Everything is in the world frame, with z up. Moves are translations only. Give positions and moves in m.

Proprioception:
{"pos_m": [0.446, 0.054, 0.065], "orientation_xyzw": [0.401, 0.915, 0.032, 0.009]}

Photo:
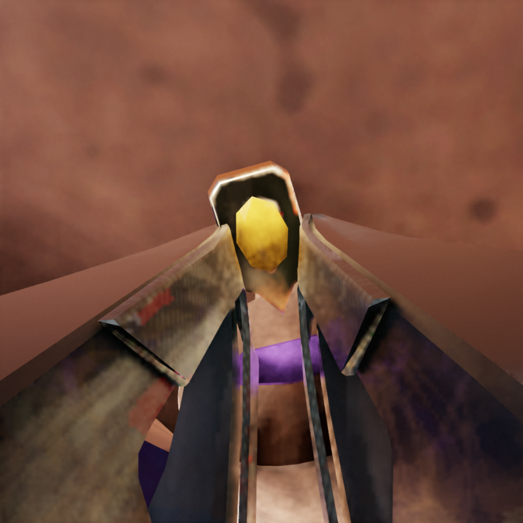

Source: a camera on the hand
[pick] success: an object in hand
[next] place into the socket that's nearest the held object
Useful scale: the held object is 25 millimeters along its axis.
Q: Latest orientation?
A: [0.401, 0.915, 0.032, 0.009]
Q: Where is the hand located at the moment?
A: [0.446, 0.054, 0.065]
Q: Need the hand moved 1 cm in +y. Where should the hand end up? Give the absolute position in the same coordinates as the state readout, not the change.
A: [0.446, 0.064, 0.065]
